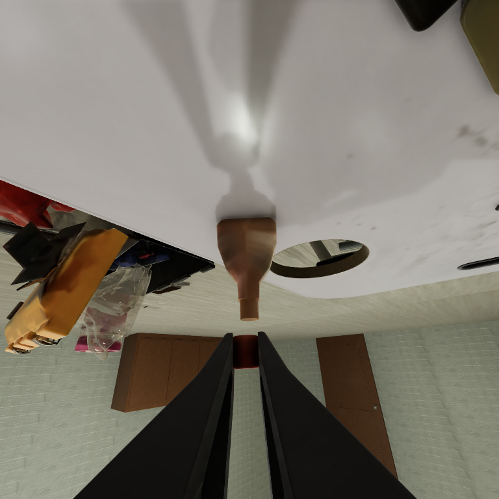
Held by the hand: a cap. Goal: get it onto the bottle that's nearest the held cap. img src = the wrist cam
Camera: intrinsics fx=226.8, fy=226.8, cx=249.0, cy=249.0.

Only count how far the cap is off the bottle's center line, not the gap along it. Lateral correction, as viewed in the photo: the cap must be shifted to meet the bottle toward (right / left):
Right
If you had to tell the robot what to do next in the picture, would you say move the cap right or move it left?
I'd say move it right.
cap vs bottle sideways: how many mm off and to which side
2.2 mm, left
